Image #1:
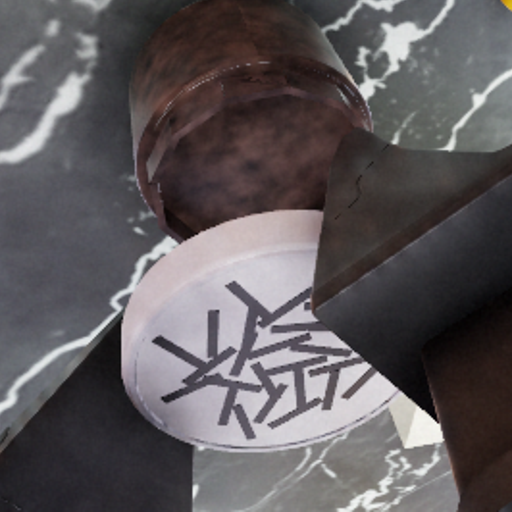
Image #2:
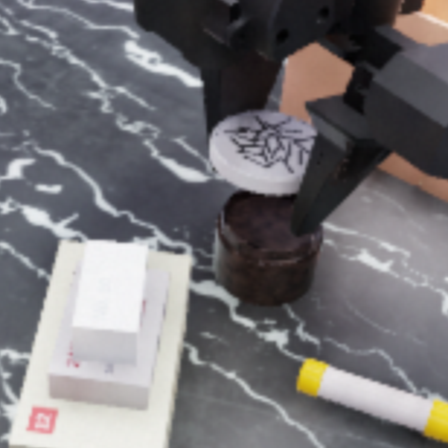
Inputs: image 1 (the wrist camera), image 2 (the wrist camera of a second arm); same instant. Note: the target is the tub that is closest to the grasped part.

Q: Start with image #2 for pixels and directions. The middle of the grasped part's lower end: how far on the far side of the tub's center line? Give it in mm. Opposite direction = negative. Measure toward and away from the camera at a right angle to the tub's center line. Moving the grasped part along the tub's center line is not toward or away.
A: +3.9
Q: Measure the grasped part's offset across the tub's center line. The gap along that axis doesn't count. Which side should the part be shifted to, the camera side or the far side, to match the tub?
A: The camera side, 3.9 mm.
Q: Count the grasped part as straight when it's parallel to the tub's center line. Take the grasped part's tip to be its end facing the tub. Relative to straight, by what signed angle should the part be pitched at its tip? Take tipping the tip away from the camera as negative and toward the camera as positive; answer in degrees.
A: -5°
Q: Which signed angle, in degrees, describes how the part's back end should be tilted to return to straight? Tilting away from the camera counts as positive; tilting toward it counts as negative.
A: -5°
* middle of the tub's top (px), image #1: (266, 184)
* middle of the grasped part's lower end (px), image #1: (275, 321)
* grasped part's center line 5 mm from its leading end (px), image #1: (280, 346)
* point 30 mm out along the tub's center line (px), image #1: (308, 310)
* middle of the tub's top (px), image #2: (271, 216)
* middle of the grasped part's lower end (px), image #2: (268, 159)
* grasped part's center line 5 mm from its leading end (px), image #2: (269, 149)
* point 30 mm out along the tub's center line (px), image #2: (280, 162)
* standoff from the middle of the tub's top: 27.3 mm
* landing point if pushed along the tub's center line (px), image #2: (261, 208)
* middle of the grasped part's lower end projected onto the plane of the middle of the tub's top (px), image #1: (243, 206)
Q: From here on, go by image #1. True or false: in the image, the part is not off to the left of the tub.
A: False
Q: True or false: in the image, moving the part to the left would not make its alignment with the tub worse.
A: False
